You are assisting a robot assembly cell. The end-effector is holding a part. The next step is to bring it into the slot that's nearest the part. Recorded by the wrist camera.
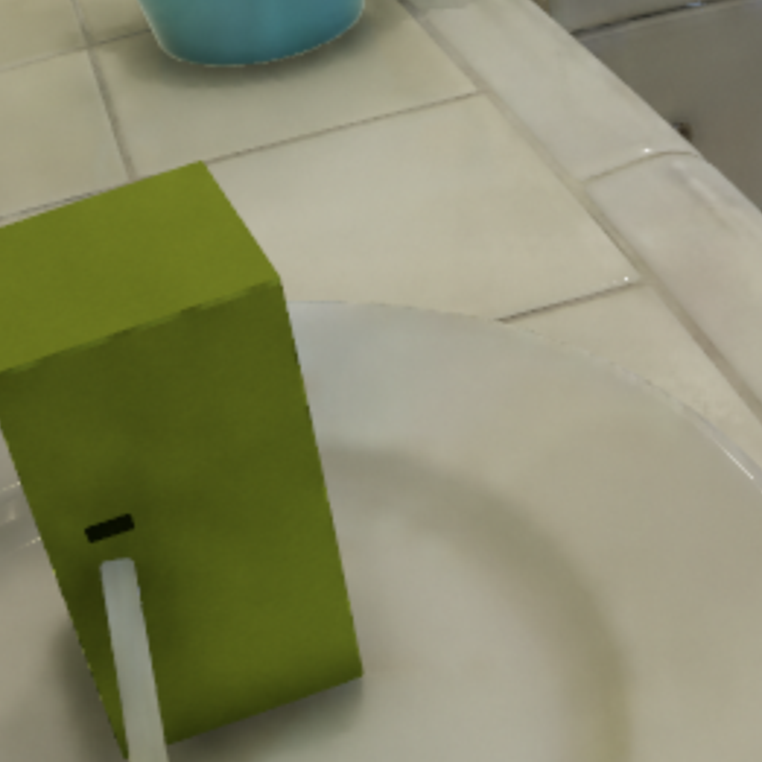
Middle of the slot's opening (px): (109, 528)
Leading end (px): (116, 562)
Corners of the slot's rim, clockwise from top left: (83, 528), (130, 512), (135, 528), (89, 544)
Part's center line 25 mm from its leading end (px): (139, 716)
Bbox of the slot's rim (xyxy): [83, 512, 135, 544]
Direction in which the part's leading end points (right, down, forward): [-0.09, -0.73, 0.68]
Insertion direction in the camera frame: [-0.17, -0.51, 0.84]
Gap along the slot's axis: 4.0 mm
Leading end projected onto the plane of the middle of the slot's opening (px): (110, 545)
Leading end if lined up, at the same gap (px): (115, 545)
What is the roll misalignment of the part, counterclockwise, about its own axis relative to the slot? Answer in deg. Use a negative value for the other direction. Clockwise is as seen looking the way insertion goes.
-6
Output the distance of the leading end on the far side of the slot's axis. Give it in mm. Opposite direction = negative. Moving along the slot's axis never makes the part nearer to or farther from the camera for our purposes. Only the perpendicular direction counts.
+2.9
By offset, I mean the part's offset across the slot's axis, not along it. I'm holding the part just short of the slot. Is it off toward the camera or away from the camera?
It's off away from the camera.
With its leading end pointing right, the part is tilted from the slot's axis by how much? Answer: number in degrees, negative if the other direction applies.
+9
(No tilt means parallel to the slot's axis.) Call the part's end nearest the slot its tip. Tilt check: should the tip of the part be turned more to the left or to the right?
left
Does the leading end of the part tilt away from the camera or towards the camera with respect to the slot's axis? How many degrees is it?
Towards, 14°
